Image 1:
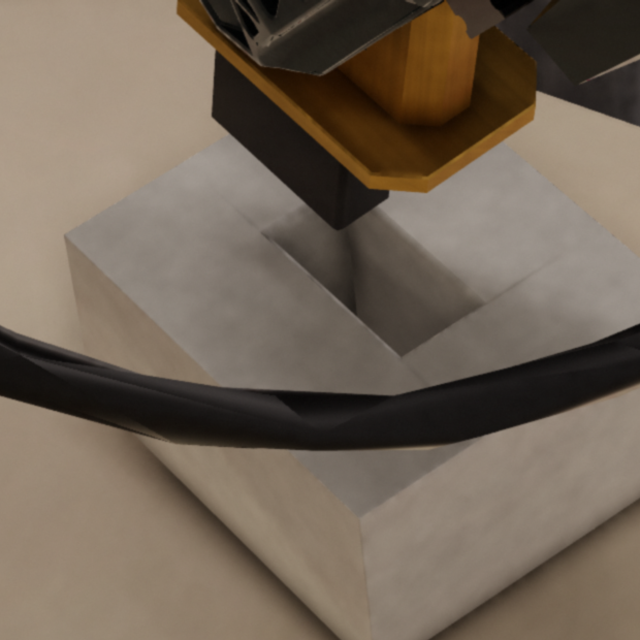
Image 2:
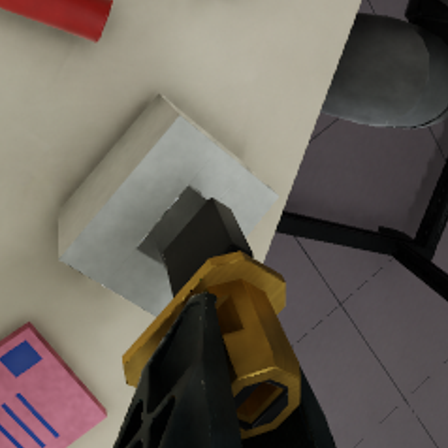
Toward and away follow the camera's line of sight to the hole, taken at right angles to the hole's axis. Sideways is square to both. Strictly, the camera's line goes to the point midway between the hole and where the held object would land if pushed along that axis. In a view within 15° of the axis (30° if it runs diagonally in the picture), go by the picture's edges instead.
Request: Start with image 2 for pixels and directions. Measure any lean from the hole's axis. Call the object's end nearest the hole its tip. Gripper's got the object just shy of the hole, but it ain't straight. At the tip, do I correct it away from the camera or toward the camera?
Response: Away
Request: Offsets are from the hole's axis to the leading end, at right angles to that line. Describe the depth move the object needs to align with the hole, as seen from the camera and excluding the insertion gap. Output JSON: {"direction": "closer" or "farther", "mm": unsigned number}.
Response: {"direction": "farther", "mm": 7.1}
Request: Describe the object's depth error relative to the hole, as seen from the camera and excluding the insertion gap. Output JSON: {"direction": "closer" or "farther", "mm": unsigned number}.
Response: {"direction": "closer", "mm": 7.1}
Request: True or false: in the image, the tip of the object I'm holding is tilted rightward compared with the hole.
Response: True
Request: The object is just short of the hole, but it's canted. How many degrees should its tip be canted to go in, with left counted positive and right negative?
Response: +7.0°
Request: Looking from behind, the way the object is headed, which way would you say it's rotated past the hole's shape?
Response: Counterclockwise.
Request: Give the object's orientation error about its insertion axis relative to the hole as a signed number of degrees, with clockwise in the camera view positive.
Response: -3.9°
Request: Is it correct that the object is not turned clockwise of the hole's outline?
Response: Yes
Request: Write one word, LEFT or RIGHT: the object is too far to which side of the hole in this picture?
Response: RIGHT
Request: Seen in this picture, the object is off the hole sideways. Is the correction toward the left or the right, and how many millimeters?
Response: Toward the left, 5.4 mm
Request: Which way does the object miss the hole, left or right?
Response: right
